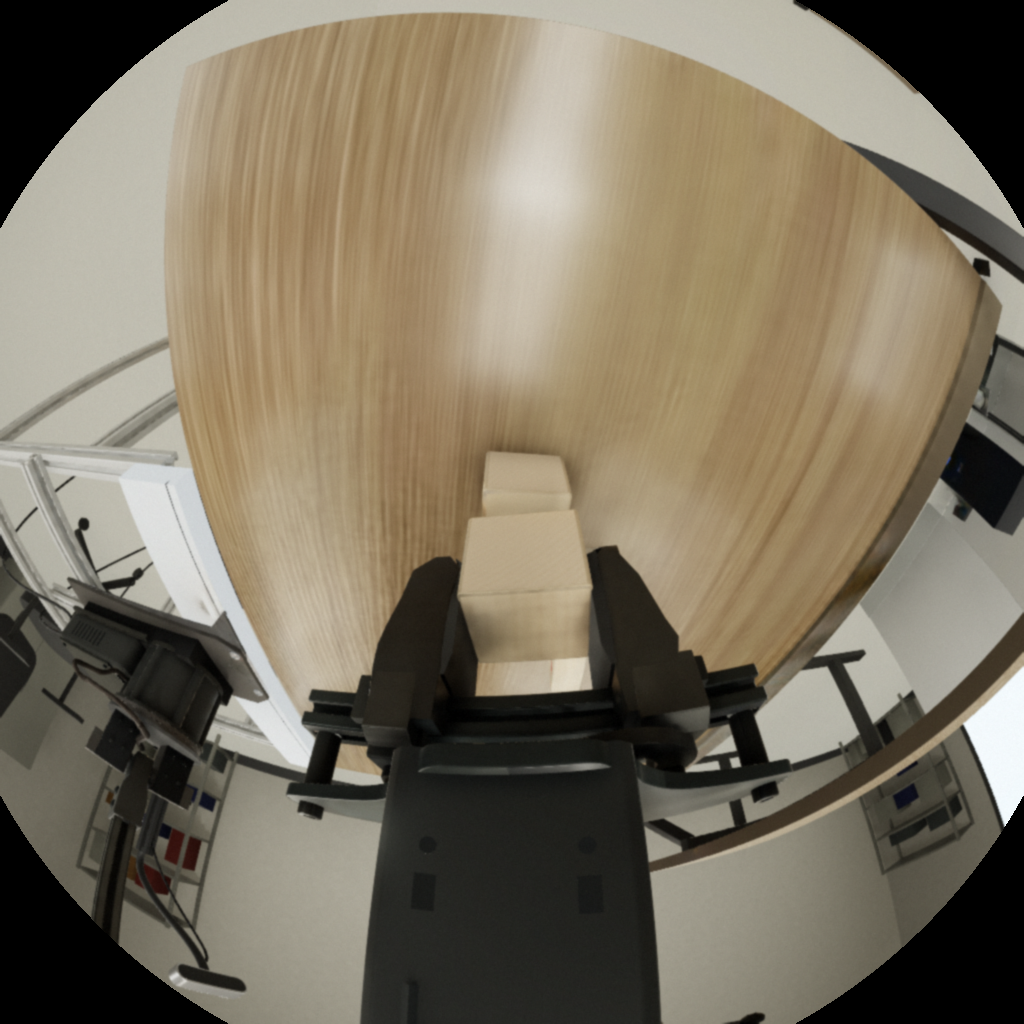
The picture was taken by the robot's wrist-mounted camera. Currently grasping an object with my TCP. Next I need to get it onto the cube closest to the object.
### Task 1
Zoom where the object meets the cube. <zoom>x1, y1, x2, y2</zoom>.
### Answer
<zoom>350, 360, 690, 700</zoom>
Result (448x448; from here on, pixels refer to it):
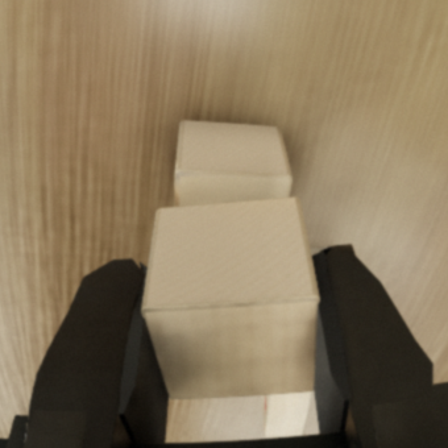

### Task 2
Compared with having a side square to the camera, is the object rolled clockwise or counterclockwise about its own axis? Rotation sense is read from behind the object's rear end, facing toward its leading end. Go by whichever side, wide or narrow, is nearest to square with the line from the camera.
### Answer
Counterclockwise

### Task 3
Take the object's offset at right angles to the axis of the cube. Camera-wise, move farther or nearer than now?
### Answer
Farther

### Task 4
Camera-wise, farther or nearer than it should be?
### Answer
Nearer

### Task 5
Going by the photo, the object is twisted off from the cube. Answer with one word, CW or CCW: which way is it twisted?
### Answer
CCW
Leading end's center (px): [233, 254]
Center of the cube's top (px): [230, 218]
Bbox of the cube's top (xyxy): [172, 170, 294, 260]
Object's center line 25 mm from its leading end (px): [237, 339]
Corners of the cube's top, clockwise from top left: [174, 170], [294, 177], [278, 260], [172, 256]

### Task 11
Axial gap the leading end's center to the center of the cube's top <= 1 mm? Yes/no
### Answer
No
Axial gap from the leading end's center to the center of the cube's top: 25.2 mm
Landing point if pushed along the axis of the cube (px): [230, 191]
